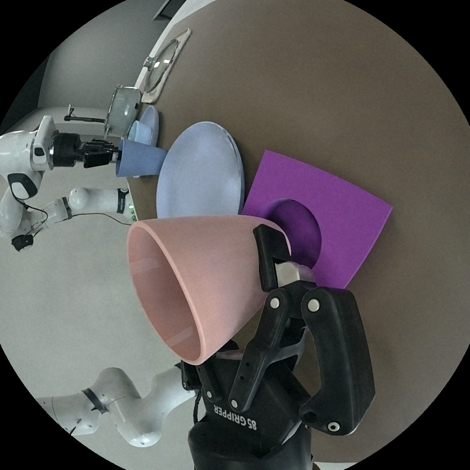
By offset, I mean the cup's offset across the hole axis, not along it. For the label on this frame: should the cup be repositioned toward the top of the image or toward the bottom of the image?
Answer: Top
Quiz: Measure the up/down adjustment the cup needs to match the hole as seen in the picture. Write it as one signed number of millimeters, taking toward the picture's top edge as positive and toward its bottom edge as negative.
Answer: +3.8 mm
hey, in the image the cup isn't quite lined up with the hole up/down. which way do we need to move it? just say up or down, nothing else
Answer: up
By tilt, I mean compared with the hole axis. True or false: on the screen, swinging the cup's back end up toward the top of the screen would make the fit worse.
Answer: False
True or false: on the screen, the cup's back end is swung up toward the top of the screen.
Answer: False
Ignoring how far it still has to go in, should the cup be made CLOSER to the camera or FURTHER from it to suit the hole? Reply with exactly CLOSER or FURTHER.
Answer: CLOSER
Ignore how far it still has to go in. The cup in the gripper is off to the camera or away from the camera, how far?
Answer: Away from the camera, 17.7 mm.
